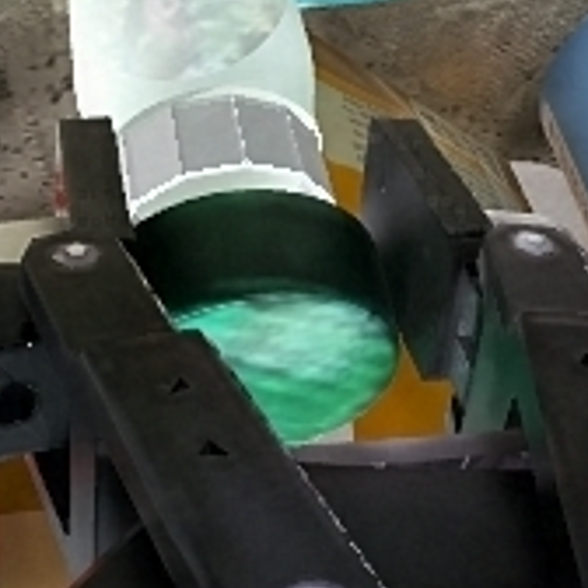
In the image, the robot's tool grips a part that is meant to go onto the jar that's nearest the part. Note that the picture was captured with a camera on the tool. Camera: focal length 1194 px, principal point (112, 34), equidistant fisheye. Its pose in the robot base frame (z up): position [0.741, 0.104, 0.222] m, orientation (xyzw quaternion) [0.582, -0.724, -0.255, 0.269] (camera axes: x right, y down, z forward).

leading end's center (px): (236, 282)
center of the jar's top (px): (224, 238)
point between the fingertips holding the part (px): (234, 176)
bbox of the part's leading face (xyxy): [92, 186, 376, 363]
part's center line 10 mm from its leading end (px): (246, 339)
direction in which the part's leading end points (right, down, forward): [-0.07, -0.65, 0.76]
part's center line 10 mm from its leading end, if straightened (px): (248, 340)
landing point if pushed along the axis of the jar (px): (222, 207)
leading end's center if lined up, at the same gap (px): (238, 311)
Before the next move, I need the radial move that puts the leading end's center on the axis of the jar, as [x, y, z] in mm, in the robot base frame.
[-7.8, 0.5, 0.0]
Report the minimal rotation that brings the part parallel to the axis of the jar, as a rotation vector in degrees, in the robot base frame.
[1, -3, 0]
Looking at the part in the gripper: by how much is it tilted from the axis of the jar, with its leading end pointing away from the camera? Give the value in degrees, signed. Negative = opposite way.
3.0
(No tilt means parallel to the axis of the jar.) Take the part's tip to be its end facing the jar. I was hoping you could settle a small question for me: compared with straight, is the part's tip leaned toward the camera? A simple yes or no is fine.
No
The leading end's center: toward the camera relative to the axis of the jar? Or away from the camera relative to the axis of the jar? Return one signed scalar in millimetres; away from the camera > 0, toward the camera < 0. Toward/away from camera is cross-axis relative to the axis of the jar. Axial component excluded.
-8
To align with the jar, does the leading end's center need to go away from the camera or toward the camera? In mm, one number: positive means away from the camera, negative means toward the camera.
8
